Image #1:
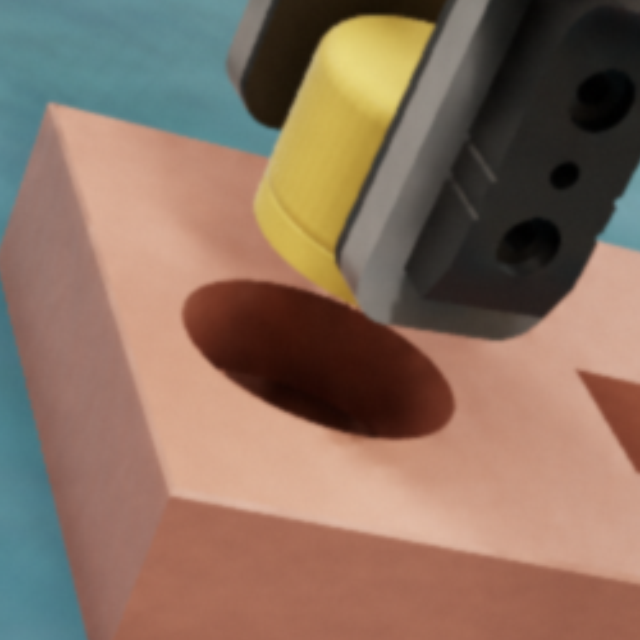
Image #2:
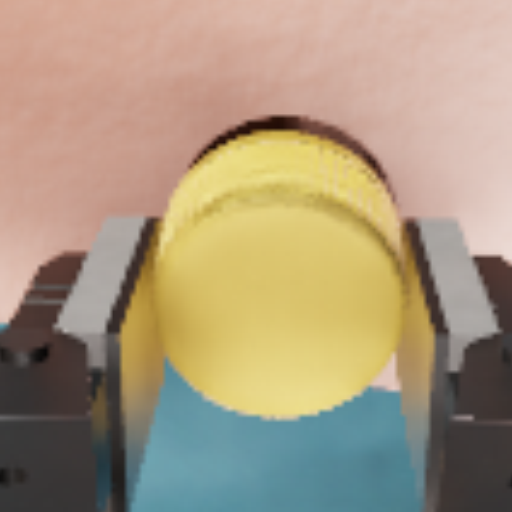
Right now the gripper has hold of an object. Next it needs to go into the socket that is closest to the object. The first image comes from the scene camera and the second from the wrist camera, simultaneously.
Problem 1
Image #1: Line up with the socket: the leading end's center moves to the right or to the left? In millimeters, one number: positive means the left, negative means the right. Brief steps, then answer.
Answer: Leading end at (389, 248), socket at (320, 356)
Gap along the axis ≈ 14.4 mm
Pushed straight in, it lands at (341, 361)
Its miss has a component of 21.5 px to the right
Scale that way ≈ 9.17 px/mm
Offset = 21.5 / 9.17 = 2.3 mm
Answer: 2.3
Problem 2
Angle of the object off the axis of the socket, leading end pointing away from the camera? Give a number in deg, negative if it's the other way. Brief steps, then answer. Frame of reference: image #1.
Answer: If it were straight, the object would be seen about 68° from end-on
It's seen about 64° from end-on
Its back end leans 68 - 64 = 4° nearer to the camera, so its leading end points further from the camera
Answer: 4
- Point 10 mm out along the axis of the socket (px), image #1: (352, 278)
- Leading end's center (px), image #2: (281, 244)
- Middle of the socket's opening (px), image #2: (286, 224)
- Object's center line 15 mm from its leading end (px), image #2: (279, 292)
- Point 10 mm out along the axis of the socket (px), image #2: (280, 250)
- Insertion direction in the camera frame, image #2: [0.11, -0.18, 0.98]
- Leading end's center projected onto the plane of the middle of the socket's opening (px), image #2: (289, 207)
